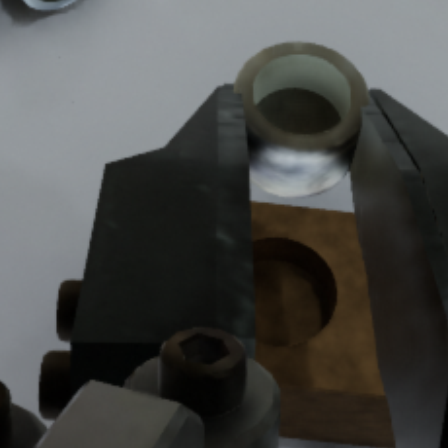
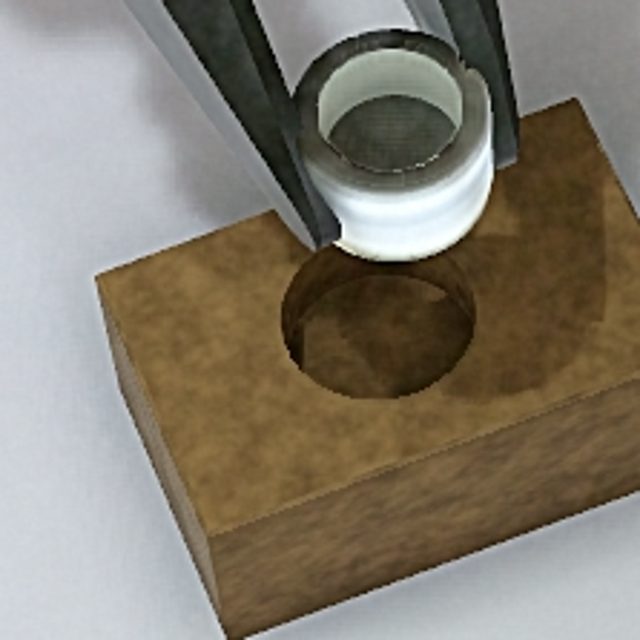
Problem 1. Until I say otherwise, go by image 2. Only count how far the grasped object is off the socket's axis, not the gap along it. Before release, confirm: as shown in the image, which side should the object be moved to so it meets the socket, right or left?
Left

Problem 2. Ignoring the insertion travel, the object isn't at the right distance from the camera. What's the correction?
Move it farther from the camera.
